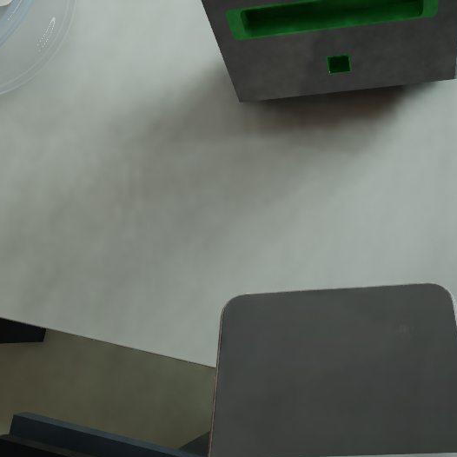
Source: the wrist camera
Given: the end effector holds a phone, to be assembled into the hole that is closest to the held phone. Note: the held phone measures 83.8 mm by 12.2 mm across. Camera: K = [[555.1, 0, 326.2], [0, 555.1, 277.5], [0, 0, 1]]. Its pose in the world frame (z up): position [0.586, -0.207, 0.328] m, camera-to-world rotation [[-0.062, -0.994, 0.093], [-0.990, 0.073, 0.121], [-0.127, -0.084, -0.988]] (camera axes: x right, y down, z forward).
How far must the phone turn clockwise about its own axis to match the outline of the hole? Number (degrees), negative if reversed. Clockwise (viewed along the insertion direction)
-3
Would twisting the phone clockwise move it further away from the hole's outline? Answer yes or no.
Yes
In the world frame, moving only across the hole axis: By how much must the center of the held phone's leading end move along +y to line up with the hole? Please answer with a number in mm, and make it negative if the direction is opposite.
-1
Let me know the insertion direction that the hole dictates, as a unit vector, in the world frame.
[0.93, 0.00, -0.36]
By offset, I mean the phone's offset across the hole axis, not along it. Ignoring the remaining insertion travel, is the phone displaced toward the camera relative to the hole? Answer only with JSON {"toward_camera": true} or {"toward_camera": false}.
{"toward_camera": false}
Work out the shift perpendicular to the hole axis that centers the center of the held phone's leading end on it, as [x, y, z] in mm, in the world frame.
[1.7, -0.9, 4.5]
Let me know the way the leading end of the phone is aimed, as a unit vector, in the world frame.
[0.89, 0.03, -0.46]
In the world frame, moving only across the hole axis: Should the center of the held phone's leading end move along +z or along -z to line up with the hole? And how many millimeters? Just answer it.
4 mm +z
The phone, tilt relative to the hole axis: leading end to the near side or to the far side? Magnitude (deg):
6 degrees to the far side
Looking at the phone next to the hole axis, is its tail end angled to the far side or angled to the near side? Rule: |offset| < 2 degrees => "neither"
Near side
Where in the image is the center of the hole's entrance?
x=331, y=13
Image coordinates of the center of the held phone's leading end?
x=336, y=294
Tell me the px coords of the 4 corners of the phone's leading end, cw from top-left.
x=232, y=291, x=441, y=279, x=438, y=296, x=239, y=307
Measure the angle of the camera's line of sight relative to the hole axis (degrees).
38
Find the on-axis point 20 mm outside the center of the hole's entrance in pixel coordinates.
x=332, y=43
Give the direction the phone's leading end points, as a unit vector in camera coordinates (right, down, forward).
[-0.02, -0.84, 0.54]
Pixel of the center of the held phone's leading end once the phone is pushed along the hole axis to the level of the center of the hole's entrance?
x=330, y=22
